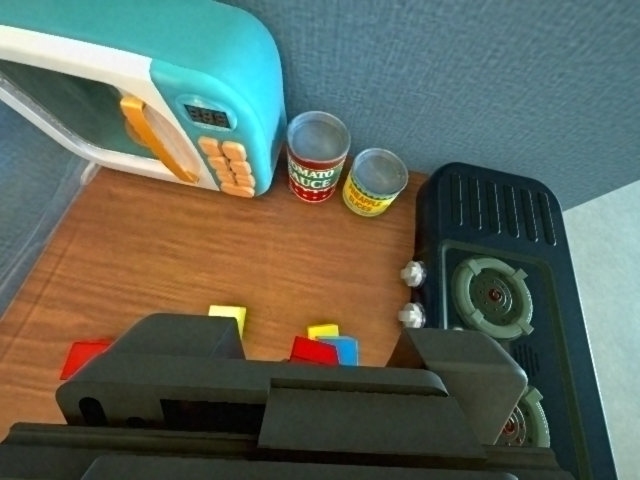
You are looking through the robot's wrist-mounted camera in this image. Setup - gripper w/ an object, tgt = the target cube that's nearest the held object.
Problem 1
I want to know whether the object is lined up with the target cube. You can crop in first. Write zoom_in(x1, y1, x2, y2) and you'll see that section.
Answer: zoom_in(240, 260, 400, 420)
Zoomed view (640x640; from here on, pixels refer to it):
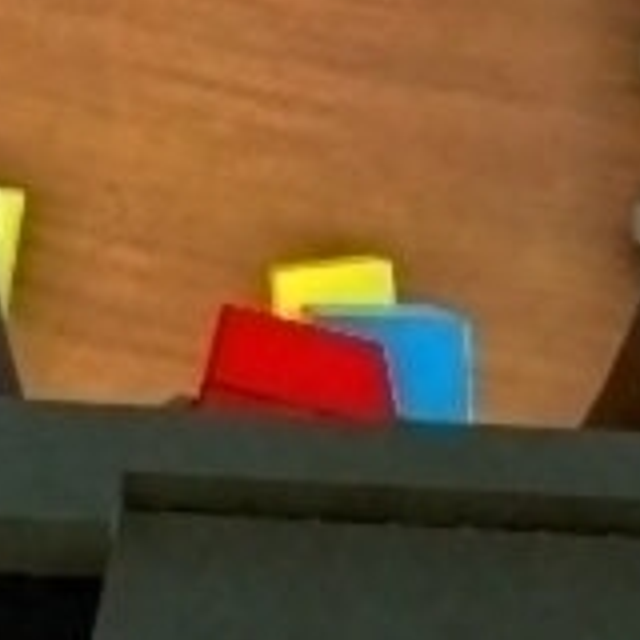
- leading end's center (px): [283, 408]
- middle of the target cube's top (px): [392, 405]
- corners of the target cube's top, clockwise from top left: [313, 315], [470, 318], [473, 498], [307, 497]
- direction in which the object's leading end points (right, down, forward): [-0.03, 0.05, 1.00]
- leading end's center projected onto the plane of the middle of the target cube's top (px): [281, 402]
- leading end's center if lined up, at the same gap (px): [397, 410]
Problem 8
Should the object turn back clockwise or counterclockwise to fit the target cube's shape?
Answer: counterclockwise
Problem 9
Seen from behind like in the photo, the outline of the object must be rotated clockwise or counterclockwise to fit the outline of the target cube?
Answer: counterclockwise
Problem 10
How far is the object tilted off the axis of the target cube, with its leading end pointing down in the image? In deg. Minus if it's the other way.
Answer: -15
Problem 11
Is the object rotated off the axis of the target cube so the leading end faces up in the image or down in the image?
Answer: up
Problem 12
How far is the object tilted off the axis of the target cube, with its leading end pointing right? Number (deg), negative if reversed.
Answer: 5
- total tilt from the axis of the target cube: 16°
